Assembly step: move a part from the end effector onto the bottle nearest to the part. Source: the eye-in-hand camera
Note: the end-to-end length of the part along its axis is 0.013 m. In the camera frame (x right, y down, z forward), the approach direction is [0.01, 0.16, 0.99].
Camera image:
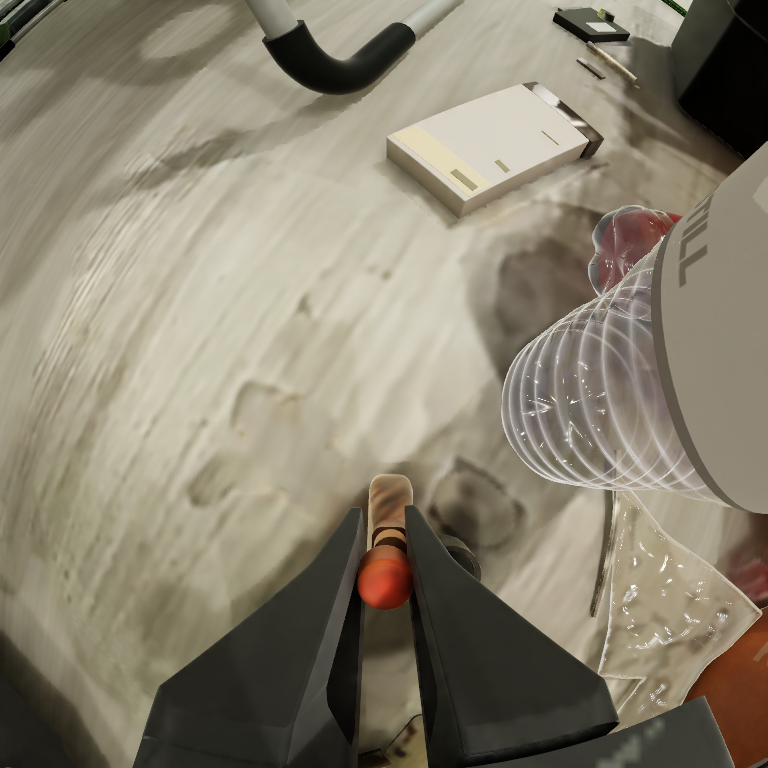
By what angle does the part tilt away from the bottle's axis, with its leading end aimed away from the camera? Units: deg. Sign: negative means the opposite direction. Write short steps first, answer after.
If it were straight, the part would be seen about 18° from end-on
It's seen about 17° from end-on
Its rear end leans 18 - 17 = 1° nearer to the camera, so its leading end points further from the camera
Answer: 1

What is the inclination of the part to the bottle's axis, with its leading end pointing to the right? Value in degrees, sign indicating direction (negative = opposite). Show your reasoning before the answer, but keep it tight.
Leading end at (385, 568)
10 mm back along its center line: (385, 581)
If it were straight, that would be at (384, 581)
The difference has a component of 0.5 px to the right
At about 4.65 px/mm, that's 0.5 / 4.65 = 0.1 mm
Its rear end leans asin(0.1 / 10) = 1° that way, so its leading end points to the left
Answer: -1

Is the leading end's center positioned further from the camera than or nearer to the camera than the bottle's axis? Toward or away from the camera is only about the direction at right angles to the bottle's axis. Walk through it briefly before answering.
Leading end at (385, 568), bottle at (391, 553)
Gap along the axis ≈ 6.8 mm
Pushed straight on, it lands at (385, 560)
Its miss has a component of 7.0 px further from the camera
Scale that way ≈ 3.64 px/mm
Offset = 7.0 / 3.64 = 1.9 mm
Answer: further

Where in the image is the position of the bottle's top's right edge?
(409, 553)

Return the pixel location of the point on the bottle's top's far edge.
(391, 570)

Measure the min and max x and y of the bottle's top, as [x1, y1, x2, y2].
[372, 536, 409, 570]

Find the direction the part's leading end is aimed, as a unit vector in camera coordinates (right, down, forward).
[0.00, 0.16, 0.99]

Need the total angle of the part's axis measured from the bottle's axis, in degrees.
1°
